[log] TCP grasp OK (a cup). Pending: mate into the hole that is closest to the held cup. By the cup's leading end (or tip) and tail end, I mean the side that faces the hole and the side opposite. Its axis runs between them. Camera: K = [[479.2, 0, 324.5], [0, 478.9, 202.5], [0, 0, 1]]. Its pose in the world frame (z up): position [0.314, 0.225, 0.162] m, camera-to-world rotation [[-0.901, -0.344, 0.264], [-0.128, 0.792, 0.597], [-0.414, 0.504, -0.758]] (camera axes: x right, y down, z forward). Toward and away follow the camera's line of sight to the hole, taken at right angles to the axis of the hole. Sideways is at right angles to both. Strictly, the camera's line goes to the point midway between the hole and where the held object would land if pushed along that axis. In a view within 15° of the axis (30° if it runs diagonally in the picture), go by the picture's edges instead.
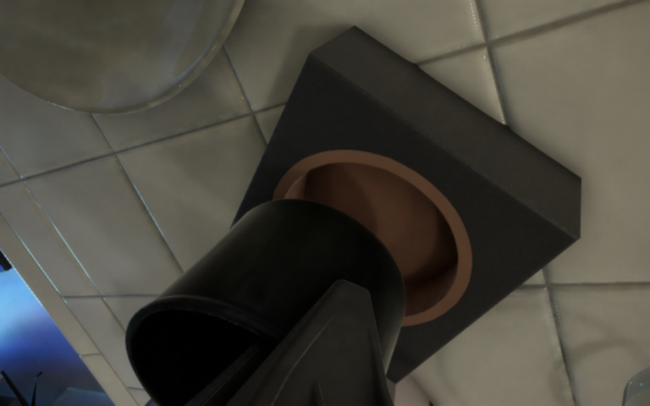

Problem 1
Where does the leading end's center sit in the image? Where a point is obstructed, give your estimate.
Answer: [318, 272]
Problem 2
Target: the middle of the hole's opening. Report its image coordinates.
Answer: [362, 246]
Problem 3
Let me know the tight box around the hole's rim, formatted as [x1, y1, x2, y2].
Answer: [281, 163, 457, 317]
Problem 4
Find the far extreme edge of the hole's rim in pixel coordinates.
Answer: [327, 297]
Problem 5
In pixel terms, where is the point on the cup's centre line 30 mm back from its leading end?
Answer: [282, 328]
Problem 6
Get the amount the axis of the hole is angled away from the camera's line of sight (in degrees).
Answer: 42.3°
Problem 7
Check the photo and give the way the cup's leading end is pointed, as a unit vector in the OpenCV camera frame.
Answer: [0.39, -0.51, 0.76]
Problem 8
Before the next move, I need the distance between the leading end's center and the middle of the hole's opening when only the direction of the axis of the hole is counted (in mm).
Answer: 16 mm
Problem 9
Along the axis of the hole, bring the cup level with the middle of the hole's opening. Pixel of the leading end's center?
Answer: [335, 248]
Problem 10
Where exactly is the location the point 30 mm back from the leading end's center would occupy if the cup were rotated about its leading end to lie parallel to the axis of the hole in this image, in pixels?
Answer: [281, 327]
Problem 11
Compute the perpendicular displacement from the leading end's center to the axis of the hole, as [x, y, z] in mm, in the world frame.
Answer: [-10.8, -6.8, 0.0]
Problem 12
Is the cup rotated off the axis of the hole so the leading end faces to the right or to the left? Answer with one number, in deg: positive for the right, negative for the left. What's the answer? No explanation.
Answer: -1.3
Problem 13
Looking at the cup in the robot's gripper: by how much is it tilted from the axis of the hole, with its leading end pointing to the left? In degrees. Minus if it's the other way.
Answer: 1.3
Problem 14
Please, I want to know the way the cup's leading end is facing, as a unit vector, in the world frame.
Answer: [0.02, 0.00, -1.00]
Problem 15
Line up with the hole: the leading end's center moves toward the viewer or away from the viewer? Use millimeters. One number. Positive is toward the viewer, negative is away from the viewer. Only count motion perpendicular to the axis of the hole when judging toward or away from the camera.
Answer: 9
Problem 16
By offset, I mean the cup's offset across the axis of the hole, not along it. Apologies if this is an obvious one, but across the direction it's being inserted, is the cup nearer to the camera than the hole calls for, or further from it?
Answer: further
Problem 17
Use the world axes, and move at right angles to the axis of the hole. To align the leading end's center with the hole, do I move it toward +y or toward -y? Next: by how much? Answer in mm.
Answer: -y, 7 mm
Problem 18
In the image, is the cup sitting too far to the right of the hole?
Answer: No
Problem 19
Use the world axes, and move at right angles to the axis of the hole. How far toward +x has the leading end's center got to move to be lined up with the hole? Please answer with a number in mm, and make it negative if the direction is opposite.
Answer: -11
